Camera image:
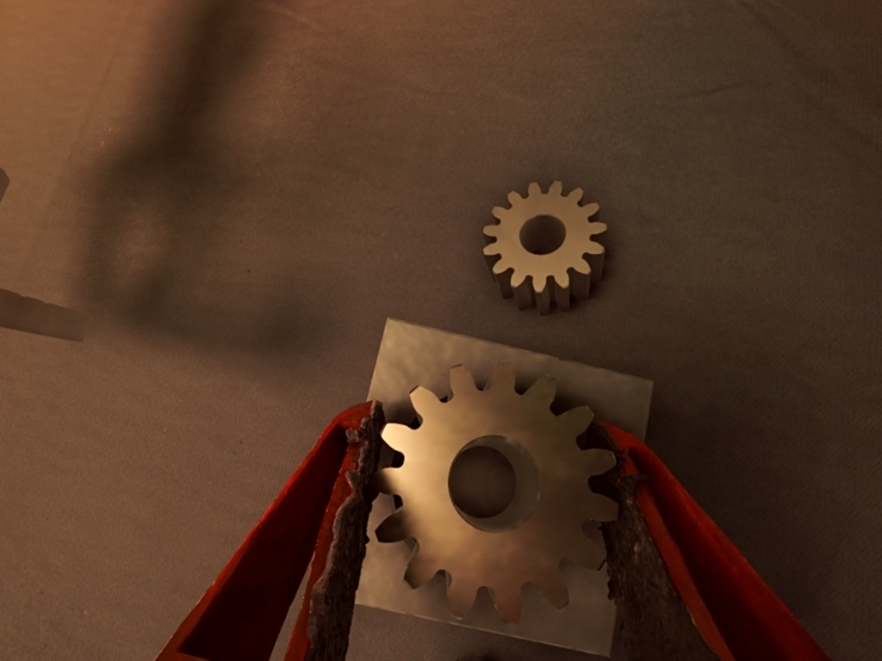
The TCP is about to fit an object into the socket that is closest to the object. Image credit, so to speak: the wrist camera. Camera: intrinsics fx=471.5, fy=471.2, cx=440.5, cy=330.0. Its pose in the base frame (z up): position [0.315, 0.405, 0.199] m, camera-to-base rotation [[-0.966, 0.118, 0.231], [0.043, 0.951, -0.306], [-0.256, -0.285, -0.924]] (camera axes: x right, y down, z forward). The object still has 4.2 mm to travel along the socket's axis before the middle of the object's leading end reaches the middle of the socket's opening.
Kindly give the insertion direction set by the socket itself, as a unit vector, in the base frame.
[0.32, -0.18, -0.93]

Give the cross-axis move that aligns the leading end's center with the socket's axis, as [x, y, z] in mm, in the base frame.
[-1.1, 1.4, -0.7]

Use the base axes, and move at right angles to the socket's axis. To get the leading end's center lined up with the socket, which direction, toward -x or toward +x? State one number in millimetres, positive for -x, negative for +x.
1

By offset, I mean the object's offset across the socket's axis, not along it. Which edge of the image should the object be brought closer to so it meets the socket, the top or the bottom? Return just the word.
bottom

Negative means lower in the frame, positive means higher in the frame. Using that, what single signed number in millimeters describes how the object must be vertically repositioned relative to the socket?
-1 mm

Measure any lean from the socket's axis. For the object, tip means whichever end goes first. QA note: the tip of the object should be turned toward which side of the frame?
Left

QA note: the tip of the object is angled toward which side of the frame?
Right

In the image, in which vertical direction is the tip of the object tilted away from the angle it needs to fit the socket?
Down
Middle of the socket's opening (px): x=484, y=484
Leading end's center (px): x=481, y=481
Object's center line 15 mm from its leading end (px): x=488, y=482
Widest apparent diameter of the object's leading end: 204 px
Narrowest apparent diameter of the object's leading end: 192 px
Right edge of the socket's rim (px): x=578, y=482
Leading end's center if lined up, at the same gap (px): x=487, y=487
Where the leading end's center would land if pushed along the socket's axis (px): x=478, y=477
